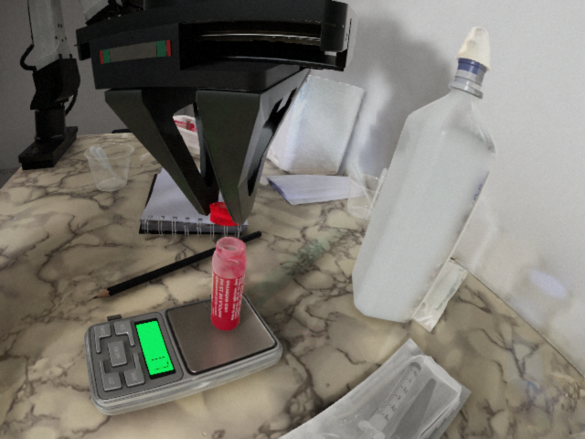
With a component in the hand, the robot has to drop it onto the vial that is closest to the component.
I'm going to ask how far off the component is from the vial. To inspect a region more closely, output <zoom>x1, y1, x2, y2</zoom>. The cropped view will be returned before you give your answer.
<zoom>180, 180, 280, 280</zoom>
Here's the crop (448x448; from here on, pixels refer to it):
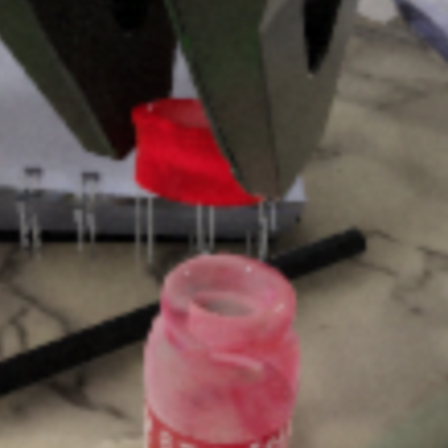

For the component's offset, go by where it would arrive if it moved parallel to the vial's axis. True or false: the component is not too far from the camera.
False

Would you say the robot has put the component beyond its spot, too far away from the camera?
Yes

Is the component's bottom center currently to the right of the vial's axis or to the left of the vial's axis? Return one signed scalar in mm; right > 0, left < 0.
-4.6

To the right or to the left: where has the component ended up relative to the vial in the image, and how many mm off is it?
To the left, 4.6 mm

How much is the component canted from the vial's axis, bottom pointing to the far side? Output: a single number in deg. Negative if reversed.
-16

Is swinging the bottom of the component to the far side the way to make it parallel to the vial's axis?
Yes
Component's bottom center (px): x=200, y=187
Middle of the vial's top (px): x=230, y=289
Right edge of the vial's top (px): x=297, y=295
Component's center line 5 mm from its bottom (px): x=205, y=146
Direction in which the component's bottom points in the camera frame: [-0.18, 0.96, 0.20]
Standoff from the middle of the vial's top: 7.2 mm
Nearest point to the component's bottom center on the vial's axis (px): x=235, y=237
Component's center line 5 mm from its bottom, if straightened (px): x=203, y=151
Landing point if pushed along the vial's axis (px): x=195, y=238
